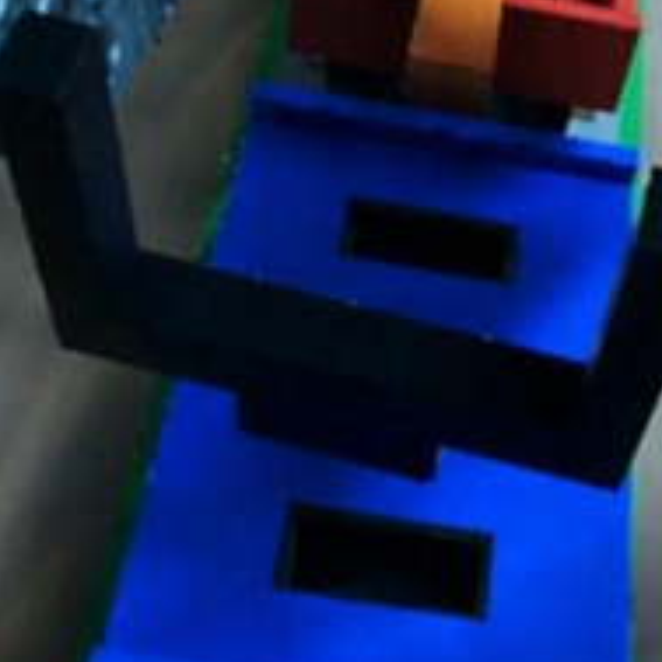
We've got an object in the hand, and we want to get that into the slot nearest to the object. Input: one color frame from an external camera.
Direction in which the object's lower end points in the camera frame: [-0.09, 0.48, 0.87]
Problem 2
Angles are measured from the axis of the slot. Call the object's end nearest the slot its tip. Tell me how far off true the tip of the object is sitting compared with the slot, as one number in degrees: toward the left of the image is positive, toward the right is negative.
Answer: -2.4°
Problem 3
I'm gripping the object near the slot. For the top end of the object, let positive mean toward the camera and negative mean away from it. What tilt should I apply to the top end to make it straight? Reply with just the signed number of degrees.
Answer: -7.7
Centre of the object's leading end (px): (345, 435)
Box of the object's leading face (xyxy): [241, 381, 447, 490]
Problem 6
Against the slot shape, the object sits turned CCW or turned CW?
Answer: CW
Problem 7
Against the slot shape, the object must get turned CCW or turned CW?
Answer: CCW
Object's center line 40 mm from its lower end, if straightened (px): (390, 114)
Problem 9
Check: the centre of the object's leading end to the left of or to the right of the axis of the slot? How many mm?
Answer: Left, 6.4 mm
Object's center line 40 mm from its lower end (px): (358, 160)
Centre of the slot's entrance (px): (385, 560)
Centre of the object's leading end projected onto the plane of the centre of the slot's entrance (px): (330, 542)
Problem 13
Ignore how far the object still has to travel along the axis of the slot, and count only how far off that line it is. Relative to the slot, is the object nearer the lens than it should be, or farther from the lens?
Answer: Farther
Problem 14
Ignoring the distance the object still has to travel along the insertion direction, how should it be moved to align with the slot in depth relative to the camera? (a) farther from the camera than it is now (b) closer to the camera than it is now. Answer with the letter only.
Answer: b
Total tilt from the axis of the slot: 8.1°
